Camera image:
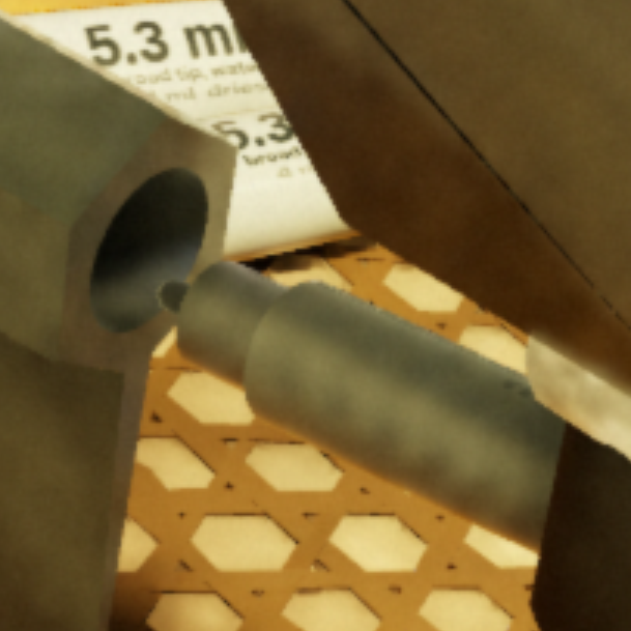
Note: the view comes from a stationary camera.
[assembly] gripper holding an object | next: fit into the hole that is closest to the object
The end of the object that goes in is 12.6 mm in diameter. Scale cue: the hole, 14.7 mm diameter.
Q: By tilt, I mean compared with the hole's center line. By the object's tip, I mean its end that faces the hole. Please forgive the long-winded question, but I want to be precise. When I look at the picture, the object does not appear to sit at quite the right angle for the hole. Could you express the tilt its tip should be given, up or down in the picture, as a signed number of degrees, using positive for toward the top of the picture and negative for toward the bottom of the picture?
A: +3°
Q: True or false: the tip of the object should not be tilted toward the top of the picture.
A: False
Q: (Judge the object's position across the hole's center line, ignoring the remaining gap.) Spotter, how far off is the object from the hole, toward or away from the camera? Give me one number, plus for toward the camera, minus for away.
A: -1 mm
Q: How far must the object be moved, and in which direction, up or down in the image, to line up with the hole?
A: 2 mm up
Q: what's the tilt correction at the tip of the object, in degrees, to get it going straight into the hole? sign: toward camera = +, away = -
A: +9°
